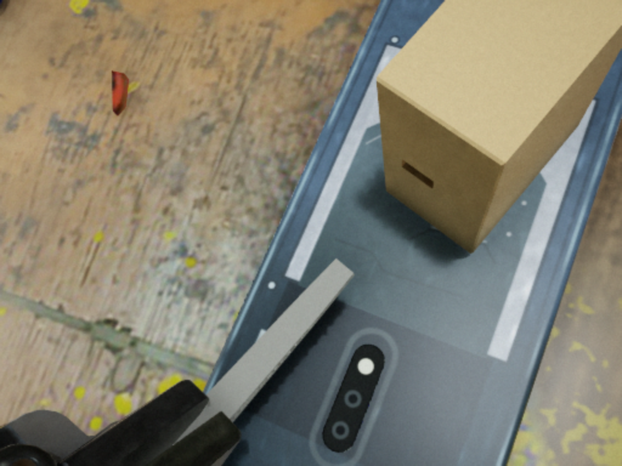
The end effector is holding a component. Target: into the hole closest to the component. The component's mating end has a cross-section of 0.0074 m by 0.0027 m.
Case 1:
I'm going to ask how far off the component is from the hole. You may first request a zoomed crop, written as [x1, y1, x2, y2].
[180, 110, 470, 400]
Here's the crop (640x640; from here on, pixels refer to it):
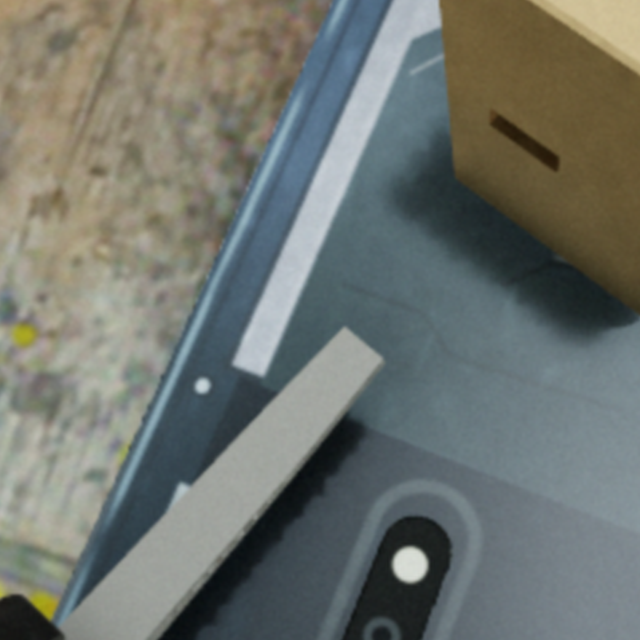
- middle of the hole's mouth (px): (523, 140)
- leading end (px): (365, 344)
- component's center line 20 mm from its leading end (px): (240, 485)
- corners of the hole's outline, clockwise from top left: (489, 106), (559, 157), (557, 173), (489, 124)
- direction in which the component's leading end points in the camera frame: [0.66, -0.74, 0.09]
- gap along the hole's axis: 28.0 mm
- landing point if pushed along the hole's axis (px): (530, 153)

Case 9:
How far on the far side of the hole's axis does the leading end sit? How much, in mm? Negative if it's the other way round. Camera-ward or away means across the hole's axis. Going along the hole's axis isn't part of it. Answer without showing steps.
1.9

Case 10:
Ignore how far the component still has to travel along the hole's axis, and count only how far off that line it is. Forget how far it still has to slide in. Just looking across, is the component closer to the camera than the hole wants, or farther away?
farther away

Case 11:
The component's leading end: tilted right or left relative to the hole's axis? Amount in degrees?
0.7° right

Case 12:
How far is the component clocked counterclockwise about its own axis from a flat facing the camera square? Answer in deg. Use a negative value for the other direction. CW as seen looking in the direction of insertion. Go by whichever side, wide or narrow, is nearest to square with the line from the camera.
17.8

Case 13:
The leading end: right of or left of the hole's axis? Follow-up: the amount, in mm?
1.4 mm right

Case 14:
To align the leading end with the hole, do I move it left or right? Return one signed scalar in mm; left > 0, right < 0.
1.4
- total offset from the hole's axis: 2.4 mm
